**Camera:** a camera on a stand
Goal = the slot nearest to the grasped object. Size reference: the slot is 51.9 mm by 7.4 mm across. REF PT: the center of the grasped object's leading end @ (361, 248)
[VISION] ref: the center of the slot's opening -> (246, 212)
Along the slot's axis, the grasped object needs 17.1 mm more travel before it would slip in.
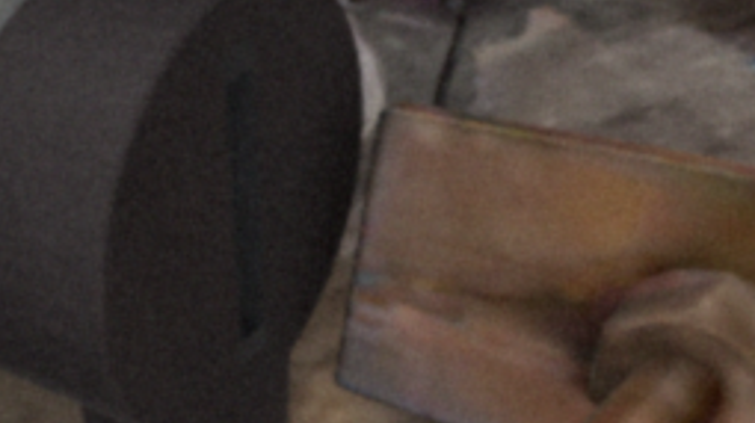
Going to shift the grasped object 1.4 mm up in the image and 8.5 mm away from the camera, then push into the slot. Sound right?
Not yet. That move goes the wrong way. Roll the grasped object 13° counterclockwise, as seen from its tail end. Shift the grasped object 1.4 mm up in the image and 8.5 mm toward the camera. Then slide it straight in.
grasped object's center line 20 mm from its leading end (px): (487, 283)
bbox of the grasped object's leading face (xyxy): [331, 98, 393, 387]
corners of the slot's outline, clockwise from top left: (226, 84), (251, 65), (263, 322), (242, 343)
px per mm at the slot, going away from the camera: 2.8
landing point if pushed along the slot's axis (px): (266, 225)
